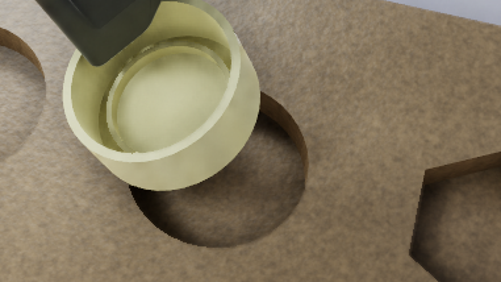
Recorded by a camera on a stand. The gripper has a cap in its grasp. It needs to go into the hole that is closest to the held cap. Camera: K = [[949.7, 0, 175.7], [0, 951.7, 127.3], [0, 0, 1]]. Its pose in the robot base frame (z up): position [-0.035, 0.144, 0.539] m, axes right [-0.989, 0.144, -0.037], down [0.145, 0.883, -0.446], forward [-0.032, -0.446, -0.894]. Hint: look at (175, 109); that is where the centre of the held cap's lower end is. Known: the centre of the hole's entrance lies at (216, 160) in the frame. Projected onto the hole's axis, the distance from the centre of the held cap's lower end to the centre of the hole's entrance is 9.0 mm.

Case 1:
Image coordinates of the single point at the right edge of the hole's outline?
(308, 157)

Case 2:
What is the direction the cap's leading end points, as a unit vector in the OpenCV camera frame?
[0.33, 0.42, 0.84]

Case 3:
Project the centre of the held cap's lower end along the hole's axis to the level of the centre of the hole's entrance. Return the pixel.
(177, 132)

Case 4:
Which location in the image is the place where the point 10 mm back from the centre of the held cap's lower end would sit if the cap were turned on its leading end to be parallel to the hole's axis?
(173, 81)

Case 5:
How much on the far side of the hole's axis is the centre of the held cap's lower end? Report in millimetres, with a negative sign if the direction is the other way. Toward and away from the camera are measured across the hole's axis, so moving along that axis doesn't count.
6

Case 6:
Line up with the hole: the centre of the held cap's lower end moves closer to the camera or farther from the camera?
Closer

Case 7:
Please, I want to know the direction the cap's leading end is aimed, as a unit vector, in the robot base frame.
[-0.30, 0.05, -0.95]

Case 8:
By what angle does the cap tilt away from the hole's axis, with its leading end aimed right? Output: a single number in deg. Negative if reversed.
17

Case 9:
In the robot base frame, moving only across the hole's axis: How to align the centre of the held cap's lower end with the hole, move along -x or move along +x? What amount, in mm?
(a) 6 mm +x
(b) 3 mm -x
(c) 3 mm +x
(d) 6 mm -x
d

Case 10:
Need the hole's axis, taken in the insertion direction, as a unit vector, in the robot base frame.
[0.00, 0.00, -1.00]
